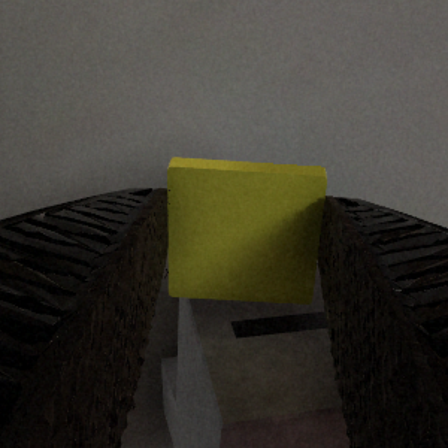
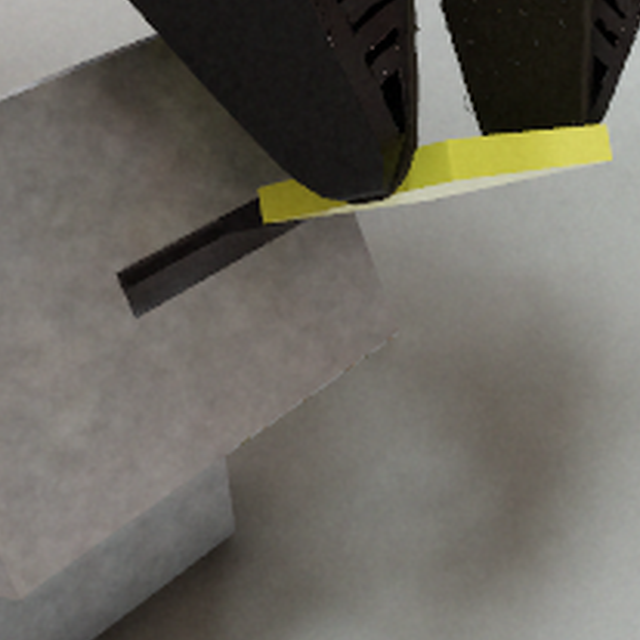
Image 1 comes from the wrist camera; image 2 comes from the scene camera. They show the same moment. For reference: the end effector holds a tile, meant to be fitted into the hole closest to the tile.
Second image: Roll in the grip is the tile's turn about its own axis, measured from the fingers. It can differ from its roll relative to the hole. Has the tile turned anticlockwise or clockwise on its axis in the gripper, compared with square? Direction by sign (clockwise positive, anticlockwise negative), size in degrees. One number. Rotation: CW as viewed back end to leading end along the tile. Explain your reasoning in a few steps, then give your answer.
Across its leading end, its midline runs from (342,178) to (348,211)
Square in the fingers, that would run from (342,178) to (349,211)
So it's rolled about 1° clockwise
Answer: +1
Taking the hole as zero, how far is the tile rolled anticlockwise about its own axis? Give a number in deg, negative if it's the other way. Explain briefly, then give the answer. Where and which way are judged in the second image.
Across its leading end, its midline runs from (342,178) to (348,211)
Matched to the hole, that would run from (339,179) to (351,210)
So it's rolled about 16° clockwise
Answer: -16
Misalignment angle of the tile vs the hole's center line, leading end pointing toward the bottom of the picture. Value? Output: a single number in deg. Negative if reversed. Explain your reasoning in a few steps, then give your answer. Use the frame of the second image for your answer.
Leading end at (345,195)
20 mm back along its center line: (492,160)
If it were straight, that would be at (490,165)
The difference has a component of 4.2 px toward the top of the picture
At about 10.58 px/mm, that's 4.2 / 10.58 = 0.4 mm
Its back end leans asin(0.4 / 20) = 1° that way, so its leading end points toward the bottom of the picture
Answer: +1
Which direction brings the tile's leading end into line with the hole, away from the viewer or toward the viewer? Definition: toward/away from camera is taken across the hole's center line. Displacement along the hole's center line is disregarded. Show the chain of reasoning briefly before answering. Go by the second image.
The second image: leading end at (345,195), hole at (220,243)
The first image: leading end at (241,294), hole at (301,322)
Let g be the gap along the axis, d the offset away from the second image's camera, and s the offset downward in the second image
s ≈ -2.5 mm
In the second image it looks 14.0 mm out along the axis: 0.63 g + 0.78 d + 0.01 s = 14.0
In the first image it looks 3.2 mm out along the axis: 0.79 g - 0.1 d + 0.6 s = 3.2
Solving: g = 7.5 mm, d = 12.0 mm
Answer: Toward
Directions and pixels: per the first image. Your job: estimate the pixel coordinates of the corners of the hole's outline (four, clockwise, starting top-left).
(230,321), (361,307), (371,323), (236,338)
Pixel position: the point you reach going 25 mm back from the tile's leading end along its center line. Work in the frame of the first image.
(248,168)
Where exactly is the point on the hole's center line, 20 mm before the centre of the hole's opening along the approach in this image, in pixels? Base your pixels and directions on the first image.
(314,230)
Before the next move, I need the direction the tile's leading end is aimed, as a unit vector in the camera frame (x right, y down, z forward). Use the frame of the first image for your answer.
[-0.07, 0.88, 0.48]
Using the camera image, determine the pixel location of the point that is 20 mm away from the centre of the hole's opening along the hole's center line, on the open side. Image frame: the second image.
(353,219)
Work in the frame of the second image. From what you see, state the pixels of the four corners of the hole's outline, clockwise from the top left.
(115,273), (295,176), (312,217), (135,319)
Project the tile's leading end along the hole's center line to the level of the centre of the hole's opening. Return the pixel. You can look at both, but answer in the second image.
(299,204)
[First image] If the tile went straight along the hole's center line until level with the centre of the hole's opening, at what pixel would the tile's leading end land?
(238,327)
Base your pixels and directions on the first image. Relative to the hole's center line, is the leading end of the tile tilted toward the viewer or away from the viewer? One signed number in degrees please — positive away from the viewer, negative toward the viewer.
+1
